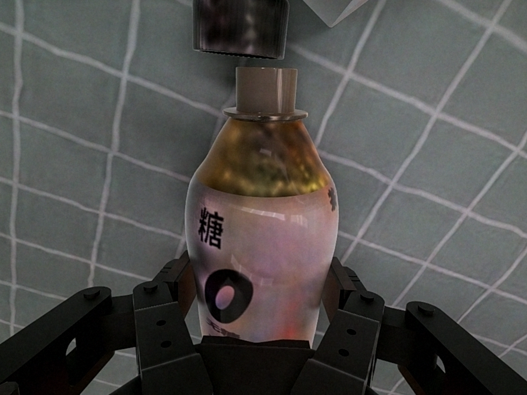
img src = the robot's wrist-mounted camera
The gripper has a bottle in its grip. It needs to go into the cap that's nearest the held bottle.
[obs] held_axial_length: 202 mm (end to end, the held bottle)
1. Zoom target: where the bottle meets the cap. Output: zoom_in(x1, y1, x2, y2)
zoom_in(170, 40, 400, 270)
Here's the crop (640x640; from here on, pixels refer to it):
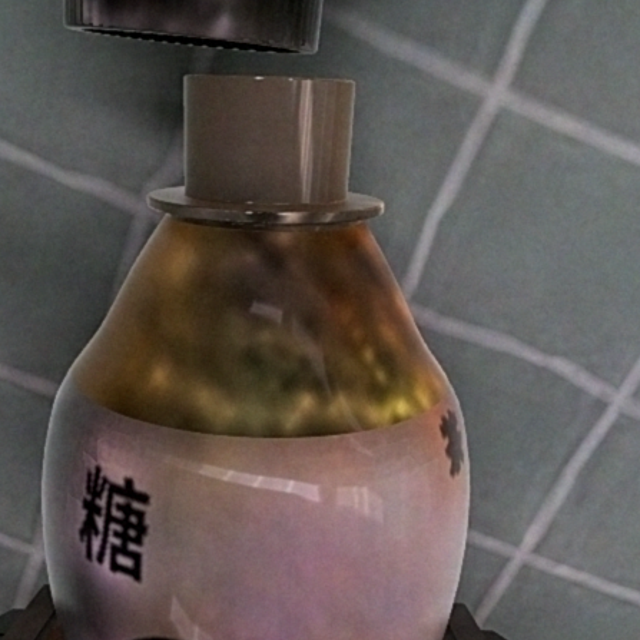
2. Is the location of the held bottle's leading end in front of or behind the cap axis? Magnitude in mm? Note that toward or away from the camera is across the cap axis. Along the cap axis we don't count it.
Unclear from this view: somewhere between 5.0 mm in front and 8.0 mm behind. I'd look again from closer, or from another side.
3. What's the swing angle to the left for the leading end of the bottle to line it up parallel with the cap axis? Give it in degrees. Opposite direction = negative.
-3
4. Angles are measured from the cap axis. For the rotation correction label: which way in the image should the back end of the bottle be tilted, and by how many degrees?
Left, 3°
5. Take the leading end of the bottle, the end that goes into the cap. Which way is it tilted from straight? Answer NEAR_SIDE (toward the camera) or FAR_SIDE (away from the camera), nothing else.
FAR_SIDE
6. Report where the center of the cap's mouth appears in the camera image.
[192, 40]
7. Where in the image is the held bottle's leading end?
[269, 78]
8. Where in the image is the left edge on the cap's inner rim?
[80, 29]
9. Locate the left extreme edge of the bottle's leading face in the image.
[184, 75]
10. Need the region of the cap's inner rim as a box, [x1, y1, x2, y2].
[80, 28, 299, 51]
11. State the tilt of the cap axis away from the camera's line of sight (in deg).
88 degrees
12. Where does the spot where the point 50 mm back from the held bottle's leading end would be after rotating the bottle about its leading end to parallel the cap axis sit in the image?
[240, 431]
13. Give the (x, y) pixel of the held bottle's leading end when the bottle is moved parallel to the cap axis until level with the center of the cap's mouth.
[272, 48]
